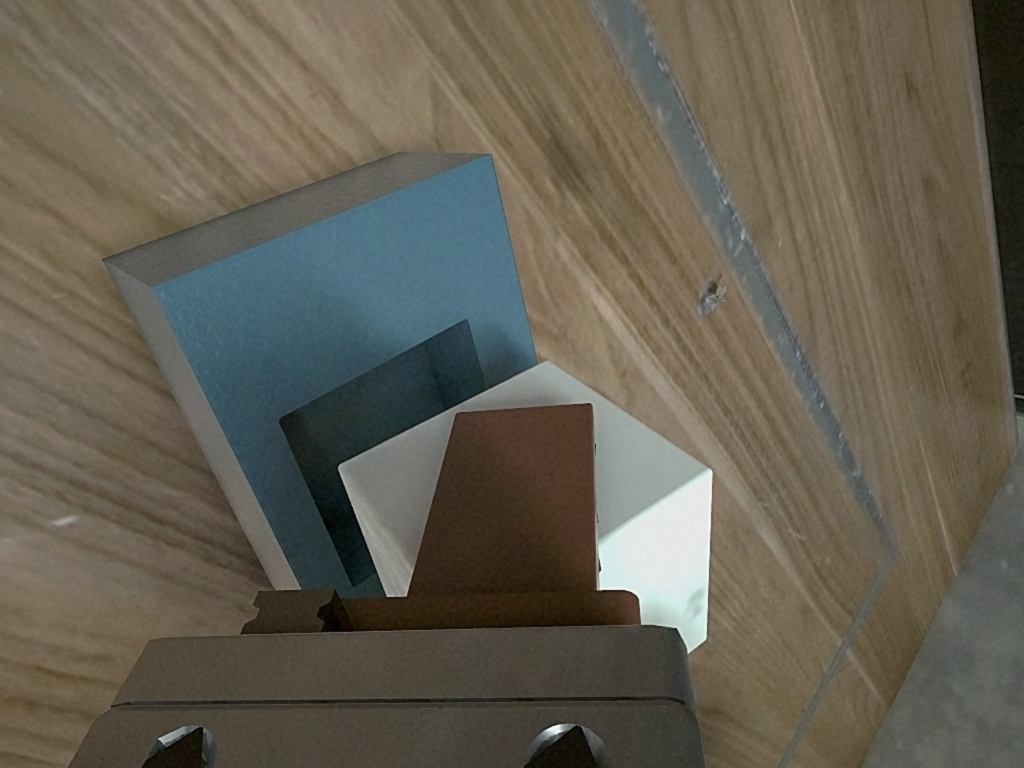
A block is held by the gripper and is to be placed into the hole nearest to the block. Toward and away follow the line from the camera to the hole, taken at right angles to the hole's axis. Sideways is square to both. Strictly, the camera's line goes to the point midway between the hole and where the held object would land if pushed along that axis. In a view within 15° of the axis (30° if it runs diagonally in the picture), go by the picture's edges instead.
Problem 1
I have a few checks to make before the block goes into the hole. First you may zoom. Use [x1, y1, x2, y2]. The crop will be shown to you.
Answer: [160, 148, 780, 768]
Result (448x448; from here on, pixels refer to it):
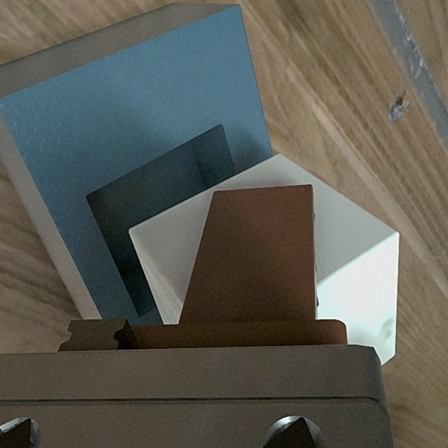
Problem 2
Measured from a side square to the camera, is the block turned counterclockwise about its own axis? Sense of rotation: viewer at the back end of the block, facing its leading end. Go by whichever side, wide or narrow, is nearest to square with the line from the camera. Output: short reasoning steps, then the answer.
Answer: Across its leading end, its midline runs from (150, 290) to (288, 212)
Square to the camera, that would run from (163, 307) to (280, 192)
So it's rolled about 22° clockwise
Answer: no
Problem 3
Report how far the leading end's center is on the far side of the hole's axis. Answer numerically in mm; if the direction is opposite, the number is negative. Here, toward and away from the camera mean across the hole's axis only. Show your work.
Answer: Leading end at (223, 248), hole at (181, 220)
Gap along the axis ≈ 29.8 mm
Pushed straight in, it lands at (176, 219)
Its miss has a component of 4.0 px towards the camera
Scale that way ≈ 2.09 px/mm
Offset = 4.0 / 2.09 = 1.9 mm
Answer: -1.9
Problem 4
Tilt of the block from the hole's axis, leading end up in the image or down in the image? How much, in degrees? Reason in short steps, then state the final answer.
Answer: Leading end at (223, 248)
10 mm back along its center line: (239, 265)
If it were straight, that would be at (242, 260)
The difference has a component of 5.8 px down in the image
At about 3.19 px/mm, that's 5.8 / 3.19 = 1.8 mm
Its back end leans asin(1.8 / 10) = 10° that way, so its leading end points up in the image
Answer: up, 10 degrees
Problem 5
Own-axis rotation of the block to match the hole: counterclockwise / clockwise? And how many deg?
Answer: 0 degrees
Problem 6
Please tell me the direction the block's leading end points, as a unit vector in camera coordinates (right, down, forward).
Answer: [-0.55, -0.42, 0.72]
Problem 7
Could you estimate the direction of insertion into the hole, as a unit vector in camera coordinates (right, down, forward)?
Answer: [-0.64, -0.25, 0.73]
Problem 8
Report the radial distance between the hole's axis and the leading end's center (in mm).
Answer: 2.1 mm
